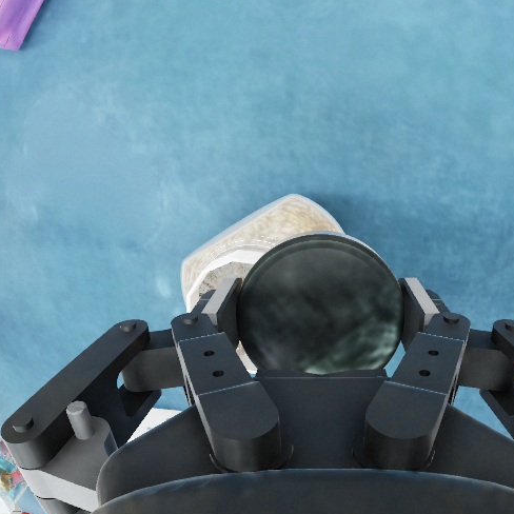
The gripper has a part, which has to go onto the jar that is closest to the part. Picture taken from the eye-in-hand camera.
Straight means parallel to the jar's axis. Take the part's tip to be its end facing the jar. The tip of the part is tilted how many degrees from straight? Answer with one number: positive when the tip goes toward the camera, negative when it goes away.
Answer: -9°
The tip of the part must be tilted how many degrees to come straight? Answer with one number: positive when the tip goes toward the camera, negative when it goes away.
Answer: +9°
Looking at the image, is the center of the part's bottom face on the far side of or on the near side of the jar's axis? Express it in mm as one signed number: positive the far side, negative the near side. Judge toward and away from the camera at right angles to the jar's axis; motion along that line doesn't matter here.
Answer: -20
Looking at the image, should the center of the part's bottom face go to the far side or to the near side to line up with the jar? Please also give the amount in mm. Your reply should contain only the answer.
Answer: far side, 20 mm
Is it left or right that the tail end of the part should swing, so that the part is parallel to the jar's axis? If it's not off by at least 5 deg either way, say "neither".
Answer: neither
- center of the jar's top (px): (245, 320)
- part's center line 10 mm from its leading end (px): (320, 316)
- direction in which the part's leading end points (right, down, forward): [-0.02, -0.22, 0.98]
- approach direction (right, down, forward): [0.04, -0.35, 0.94]
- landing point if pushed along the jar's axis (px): (321, 302)
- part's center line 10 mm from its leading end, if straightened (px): (318, 320)
